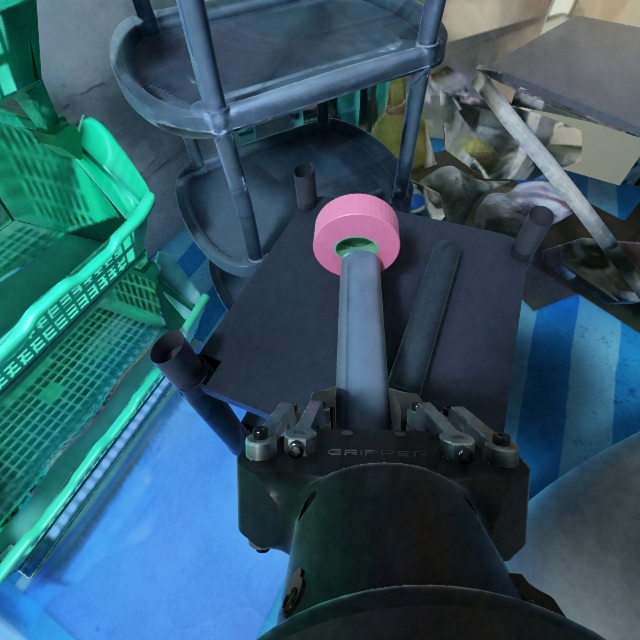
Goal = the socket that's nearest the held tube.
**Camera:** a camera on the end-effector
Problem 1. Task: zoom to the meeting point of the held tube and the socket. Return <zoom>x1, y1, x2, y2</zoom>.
<zoom>270, 200, 470, 400</zoom>
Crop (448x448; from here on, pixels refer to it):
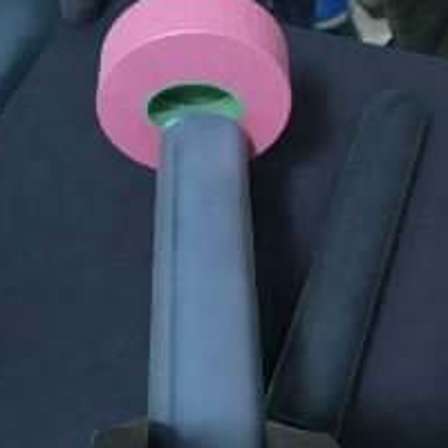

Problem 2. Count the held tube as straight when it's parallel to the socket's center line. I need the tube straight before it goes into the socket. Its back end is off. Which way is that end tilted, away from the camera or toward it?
Toward the camera.

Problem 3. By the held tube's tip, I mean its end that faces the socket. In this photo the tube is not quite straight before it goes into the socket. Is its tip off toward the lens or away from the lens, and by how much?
Away from the lens, 9°

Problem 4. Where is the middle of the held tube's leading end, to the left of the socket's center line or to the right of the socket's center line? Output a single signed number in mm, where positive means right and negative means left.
3

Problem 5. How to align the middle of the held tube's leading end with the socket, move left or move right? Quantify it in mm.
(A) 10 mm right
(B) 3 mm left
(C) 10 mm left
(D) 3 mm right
B

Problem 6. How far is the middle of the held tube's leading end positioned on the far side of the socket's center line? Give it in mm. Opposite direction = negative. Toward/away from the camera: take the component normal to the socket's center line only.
10

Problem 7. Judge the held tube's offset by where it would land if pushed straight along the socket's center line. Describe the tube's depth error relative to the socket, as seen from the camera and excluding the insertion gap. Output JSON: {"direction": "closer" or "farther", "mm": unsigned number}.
{"direction": "farther", "mm": 10}
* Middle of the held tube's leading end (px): (201, 137)
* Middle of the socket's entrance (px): (192, 110)
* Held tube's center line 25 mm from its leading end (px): (202, 179)
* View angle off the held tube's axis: 37°
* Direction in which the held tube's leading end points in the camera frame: [0.07, -0.72, 0.69]
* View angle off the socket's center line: 43°
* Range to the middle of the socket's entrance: 31.8 cm
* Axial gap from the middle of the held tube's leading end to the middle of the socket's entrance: 5 mm
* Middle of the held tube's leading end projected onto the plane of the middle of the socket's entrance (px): (201, 129)
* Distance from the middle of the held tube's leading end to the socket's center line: 11 mm
